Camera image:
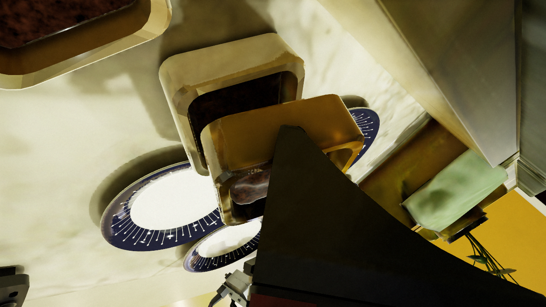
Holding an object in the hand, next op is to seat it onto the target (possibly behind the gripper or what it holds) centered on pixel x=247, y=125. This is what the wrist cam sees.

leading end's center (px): (268, 143)
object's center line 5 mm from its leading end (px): (271, 149)
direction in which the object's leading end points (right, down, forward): [-0.34, -0.82, 0.46]
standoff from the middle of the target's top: 16.2 mm
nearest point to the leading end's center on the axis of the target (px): (257, 141)
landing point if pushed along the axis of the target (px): (259, 128)
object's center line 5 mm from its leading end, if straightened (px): (271, 148)
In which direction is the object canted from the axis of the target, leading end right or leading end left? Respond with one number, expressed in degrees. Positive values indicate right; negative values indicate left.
9
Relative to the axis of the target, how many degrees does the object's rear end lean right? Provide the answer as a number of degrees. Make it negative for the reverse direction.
-9
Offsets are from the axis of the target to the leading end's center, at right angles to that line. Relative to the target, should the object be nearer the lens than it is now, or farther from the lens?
Nearer
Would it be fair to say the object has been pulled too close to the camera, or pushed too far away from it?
pushed
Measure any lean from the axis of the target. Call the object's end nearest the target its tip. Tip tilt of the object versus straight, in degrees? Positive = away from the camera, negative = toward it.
-5°
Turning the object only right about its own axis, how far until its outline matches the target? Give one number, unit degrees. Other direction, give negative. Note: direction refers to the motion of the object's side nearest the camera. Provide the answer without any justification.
0
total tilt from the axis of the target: 10 degrees
